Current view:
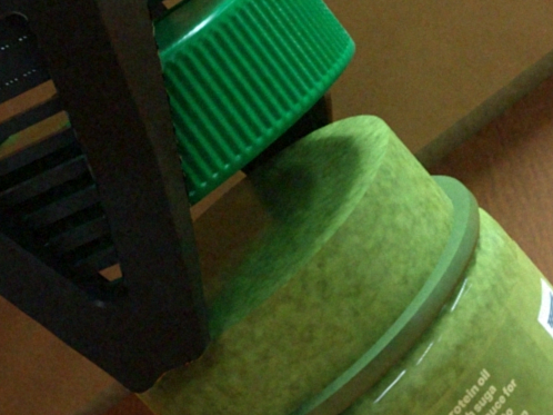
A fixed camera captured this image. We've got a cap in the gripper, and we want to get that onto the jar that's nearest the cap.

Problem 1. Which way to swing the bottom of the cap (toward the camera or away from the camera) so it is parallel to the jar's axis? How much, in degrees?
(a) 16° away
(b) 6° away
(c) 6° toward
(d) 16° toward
b
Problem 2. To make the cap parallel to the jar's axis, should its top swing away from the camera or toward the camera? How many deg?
6° toward
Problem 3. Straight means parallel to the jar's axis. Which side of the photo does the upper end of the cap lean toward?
The right.
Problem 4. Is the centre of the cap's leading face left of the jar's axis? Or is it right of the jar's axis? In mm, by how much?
0.8 mm right
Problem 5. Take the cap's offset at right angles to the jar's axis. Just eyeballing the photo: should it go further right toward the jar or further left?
It should go further left.
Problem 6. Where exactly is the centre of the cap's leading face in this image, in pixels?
(187, 168)
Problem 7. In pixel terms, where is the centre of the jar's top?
(244, 239)
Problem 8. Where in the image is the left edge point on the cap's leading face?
(19, 297)
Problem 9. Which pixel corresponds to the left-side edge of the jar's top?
(106, 364)
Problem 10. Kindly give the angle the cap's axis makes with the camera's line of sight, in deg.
82
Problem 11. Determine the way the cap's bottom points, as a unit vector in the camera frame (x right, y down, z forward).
[0.59, 0.79, 0.19]
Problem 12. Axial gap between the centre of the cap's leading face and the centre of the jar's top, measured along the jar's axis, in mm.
15.4 mm
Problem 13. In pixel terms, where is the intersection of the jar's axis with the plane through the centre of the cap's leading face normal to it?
(183, 171)
